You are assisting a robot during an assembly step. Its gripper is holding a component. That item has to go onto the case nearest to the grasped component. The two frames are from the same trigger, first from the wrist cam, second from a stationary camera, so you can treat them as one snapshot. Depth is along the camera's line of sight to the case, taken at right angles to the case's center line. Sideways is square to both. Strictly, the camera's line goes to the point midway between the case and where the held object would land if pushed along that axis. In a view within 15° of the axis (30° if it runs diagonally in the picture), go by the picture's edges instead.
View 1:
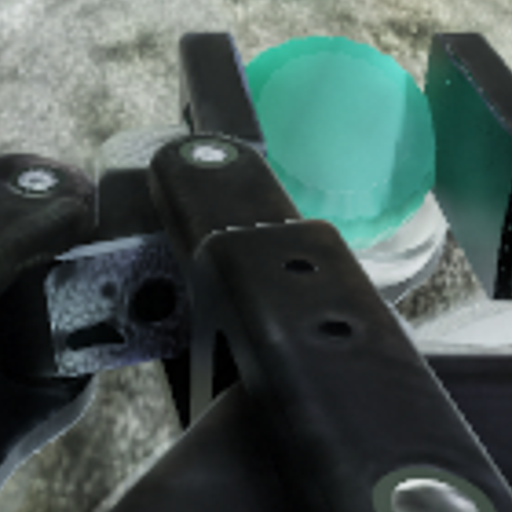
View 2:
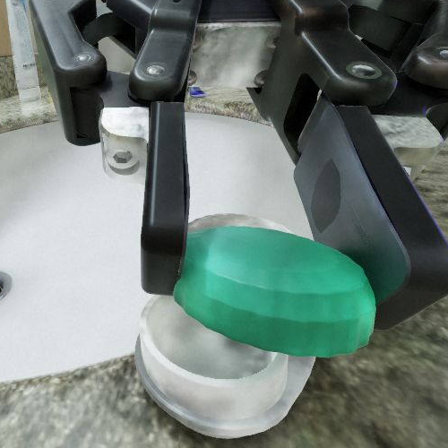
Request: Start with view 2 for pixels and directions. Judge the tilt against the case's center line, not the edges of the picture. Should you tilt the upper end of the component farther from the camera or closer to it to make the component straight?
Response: closer

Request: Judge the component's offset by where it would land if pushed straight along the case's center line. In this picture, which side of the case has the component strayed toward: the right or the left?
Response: It has strayed toward the right.

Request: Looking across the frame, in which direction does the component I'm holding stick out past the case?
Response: To the right.

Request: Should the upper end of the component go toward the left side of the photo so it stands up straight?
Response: Yes
